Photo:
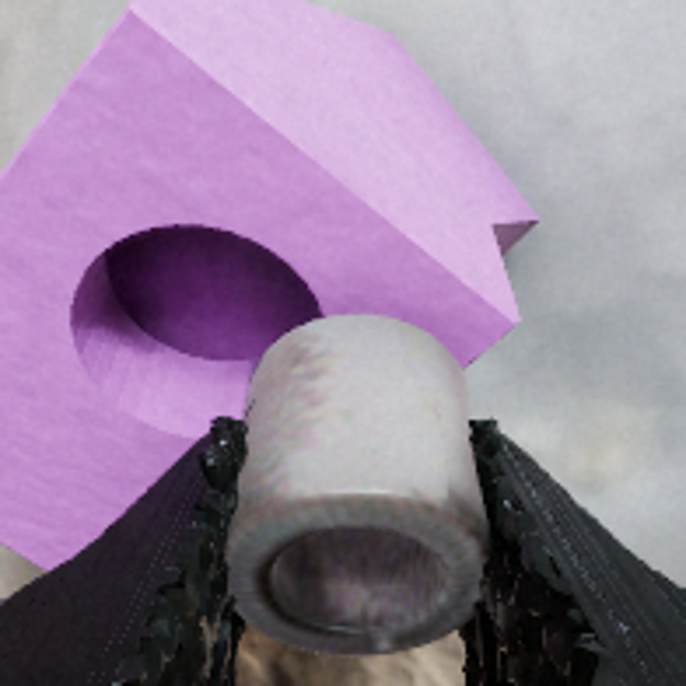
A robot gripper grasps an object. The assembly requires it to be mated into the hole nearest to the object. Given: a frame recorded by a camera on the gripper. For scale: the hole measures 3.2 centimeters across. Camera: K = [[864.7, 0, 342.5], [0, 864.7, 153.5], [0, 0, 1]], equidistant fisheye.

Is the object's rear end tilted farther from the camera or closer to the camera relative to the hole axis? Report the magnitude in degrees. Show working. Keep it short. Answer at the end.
If it were straight, the object would be seen about 39° from end-on
It's seen about 40° from end-on
Its rear end leans 40 - 39 = 1° farther from the camera, so its leading end points closer to the camera
=> 1 degree farther
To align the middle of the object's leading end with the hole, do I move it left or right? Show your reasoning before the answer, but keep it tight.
Leading end at (357, 401), hole at (196, 340)
Gap along the axis ≈ 1.1 mm
Pushed straight in, it lands at (357, 396)
Its miss has a component of 166.7 px right
Scale that way ≈ 8.12 px/mm
Offset = 166.7 / 8.12 = 20.5 mm
=> left
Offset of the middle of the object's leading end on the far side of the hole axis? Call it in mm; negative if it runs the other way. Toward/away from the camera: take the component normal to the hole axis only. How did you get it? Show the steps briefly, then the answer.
Leading end at (357, 401), hole at (196, 340)
Gap along the axis ≈ 1.1 mm
Pushed straight in, it lands at (357, 396)
Its miss has a component of 35.3 px farther from the camera
Scale that way ≈ 6.39 px/mm
Offset = 35.3 / 6.39 = 5.5 mm
=> 5.5
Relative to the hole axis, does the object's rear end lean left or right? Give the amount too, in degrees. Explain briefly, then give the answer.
Leading end at (357, 401)
20 mm back along its center line: (357, 519)
If it were straight, that would be at (358, 517)
The difference has a component of 0.4 px left
At about 9.37 px/mm, that's 0.4 / 9.37 = 0.0 mm
Its rear end leans asin(0.0 / 20) = 0° that way
=> 0 degrees
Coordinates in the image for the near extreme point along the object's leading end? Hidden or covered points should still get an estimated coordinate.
(374, 311)
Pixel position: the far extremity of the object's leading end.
(342, 479)
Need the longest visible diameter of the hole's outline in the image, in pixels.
261
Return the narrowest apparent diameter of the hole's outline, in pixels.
209
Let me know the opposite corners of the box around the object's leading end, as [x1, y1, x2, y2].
[246, 310, 467, 479]
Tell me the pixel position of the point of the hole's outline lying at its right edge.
(327, 357)
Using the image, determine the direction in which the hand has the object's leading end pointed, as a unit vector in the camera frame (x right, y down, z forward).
[0.01, -0.40, 0.92]
